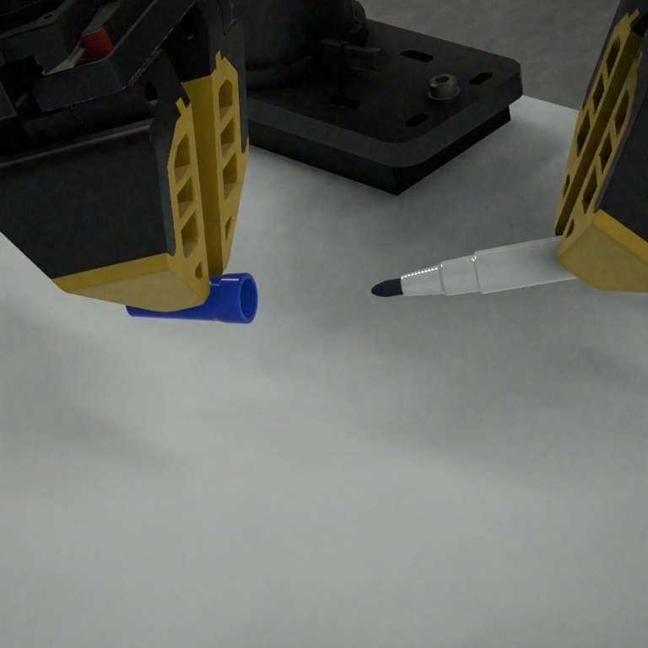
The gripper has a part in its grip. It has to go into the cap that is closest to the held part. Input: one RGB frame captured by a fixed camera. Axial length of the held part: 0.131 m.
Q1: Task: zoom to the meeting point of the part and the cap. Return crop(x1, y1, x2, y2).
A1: crop(190, 100, 520, 430)
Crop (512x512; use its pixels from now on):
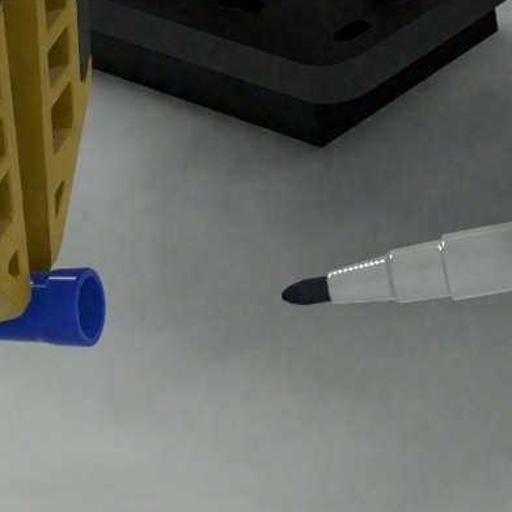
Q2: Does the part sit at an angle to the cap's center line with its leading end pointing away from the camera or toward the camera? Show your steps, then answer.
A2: If it were straight, the part would be seen about 69° from end-on
It's seen about 82° from end-on
Its rear end leans 82 - 69 = 13° away from the camera, so its leading end points toward the camera
Final answer: Toward
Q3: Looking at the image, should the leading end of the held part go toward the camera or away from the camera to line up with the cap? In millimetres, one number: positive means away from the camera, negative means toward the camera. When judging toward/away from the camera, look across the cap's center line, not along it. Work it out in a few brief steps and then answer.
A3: Leading end at (281, 296), cap at (90, 307)
Gap along the axis ≈ 33.6 mm
Pushed straight in, it lands at (102, 297)
Its miss has a component of 11.4 px away from the camera
Scale that way ≈ 2.29 px/mm
Offset = 11.4 / 2.29 = 5.0 mm
Final answer: -5.0
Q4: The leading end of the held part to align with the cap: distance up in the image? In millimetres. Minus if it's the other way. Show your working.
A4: Leading end at (281, 296), cap at (90, 307)
Gap along the axis ≈ 33.6 mm
Pushed straight in, it lands at (102, 297)
Its miss has a component of 9.6 px up in the image
Scale that way ≈ 5.72 px/mm
Offset = 9.6 / 5.72 = 1.7 mm
Final answer: -1.7
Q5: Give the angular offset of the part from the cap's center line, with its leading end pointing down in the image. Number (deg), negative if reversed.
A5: 9
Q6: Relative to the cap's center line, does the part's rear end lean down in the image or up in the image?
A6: Up
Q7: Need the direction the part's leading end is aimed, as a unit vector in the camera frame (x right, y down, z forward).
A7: [-0.97, 0.17, 0.16]
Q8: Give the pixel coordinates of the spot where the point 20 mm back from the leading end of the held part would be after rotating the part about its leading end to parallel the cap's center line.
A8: (391, 295)
